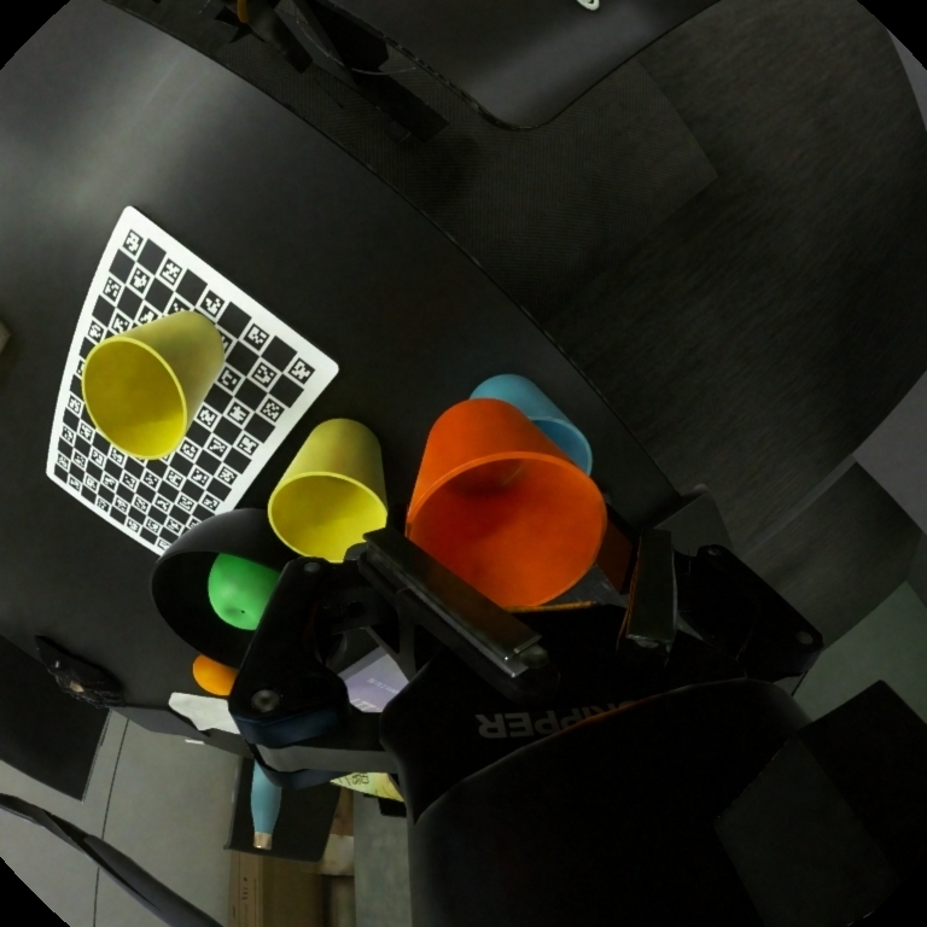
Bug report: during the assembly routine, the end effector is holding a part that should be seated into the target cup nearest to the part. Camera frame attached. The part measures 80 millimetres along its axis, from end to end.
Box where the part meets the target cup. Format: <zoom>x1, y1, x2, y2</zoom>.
<zoom>200, 220, 660, 680</zoom>
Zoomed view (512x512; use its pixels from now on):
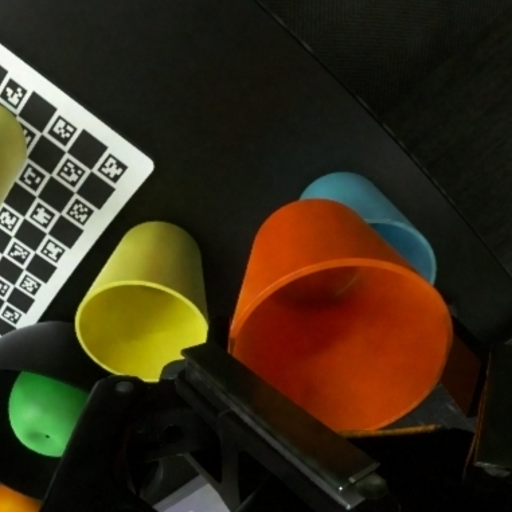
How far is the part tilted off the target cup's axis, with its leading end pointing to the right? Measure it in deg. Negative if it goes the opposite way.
-2
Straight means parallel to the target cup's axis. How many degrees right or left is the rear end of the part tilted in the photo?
2° right.
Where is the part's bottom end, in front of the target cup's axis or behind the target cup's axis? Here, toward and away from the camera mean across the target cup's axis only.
In front
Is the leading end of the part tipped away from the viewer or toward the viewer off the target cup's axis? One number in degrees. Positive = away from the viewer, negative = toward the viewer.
7
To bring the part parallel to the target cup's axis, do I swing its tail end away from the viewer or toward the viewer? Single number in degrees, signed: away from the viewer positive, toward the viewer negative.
7
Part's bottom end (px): (312, 254)
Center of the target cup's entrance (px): (366, 283)
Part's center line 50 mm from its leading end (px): (329, 312)
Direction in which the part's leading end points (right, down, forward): [-0.09, -0.48, 0.87]
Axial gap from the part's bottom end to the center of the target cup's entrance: 5.2 mm
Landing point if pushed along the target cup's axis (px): (311, 248)
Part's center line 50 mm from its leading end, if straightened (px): (329, 324)
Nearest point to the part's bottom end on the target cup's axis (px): (368, 289)
